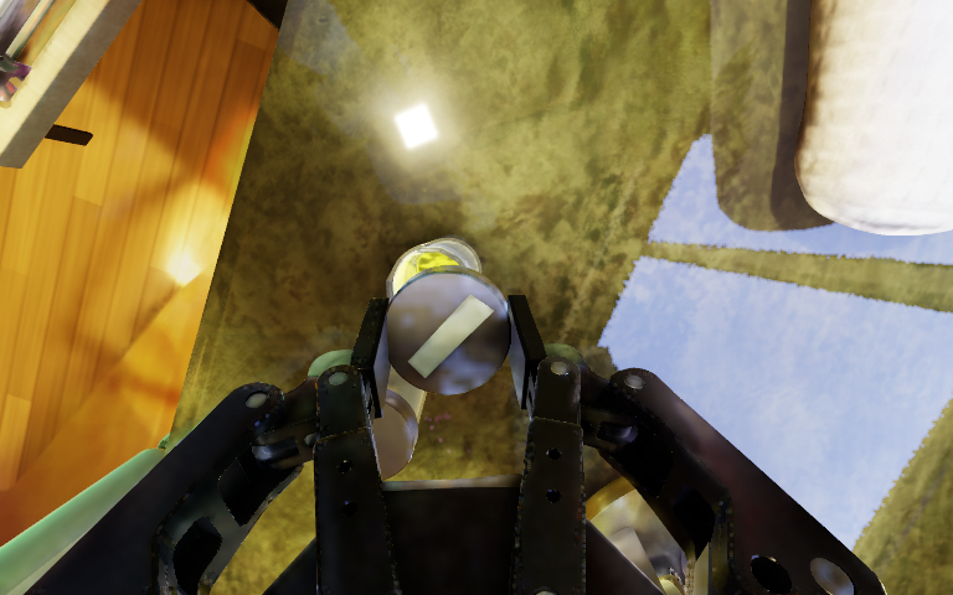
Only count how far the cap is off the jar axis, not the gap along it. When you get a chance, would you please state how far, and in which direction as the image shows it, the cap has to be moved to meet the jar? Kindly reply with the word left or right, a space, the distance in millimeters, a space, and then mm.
left 11.2 mm
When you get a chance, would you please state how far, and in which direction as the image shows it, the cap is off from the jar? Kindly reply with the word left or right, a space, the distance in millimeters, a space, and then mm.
right 11.2 mm
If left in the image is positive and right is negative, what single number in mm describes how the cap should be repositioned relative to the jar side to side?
+11.2 mm
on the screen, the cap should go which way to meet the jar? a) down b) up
b
